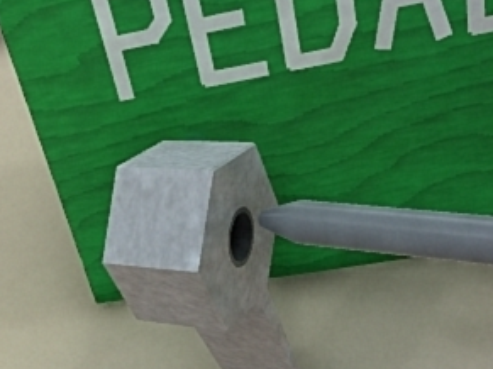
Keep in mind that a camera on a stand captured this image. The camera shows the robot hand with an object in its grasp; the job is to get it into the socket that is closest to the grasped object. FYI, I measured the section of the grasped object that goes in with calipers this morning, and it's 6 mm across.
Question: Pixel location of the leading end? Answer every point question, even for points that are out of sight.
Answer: (260, 218)
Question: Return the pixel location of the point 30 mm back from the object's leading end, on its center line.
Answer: (474, 238)
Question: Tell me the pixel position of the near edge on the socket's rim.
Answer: (230, 236)
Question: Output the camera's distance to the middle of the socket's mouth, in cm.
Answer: 14.6 cm
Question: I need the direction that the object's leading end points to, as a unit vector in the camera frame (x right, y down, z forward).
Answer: [-0.82, -0.17, 0.54]
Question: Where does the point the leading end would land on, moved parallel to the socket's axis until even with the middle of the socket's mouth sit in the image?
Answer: (243, 217)
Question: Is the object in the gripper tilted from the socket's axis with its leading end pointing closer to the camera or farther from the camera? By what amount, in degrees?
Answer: farther, 3 deg
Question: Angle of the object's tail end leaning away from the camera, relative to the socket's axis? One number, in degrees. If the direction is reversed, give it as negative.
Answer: -3
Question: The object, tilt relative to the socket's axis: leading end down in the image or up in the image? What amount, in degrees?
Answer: up, 2 deg
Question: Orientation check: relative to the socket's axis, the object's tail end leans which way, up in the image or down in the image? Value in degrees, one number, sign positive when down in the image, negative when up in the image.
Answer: 2
